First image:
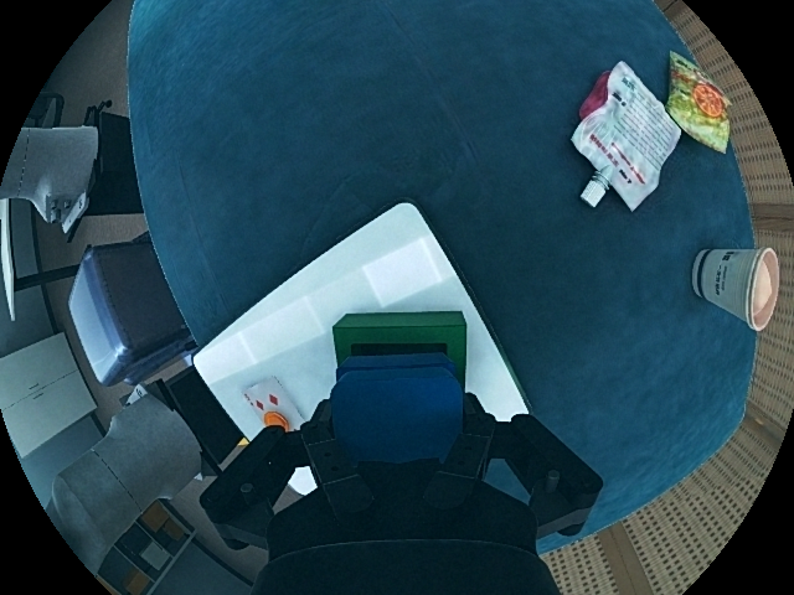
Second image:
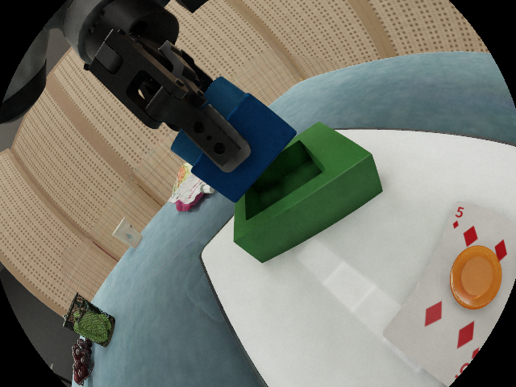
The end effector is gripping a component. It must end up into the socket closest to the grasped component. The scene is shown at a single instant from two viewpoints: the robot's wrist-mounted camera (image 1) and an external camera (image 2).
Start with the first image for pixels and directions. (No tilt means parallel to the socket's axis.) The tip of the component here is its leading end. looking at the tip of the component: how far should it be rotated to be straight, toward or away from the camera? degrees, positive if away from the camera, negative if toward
-16°
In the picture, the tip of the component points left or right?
left
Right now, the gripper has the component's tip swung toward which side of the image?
Left
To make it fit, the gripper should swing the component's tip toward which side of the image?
Right
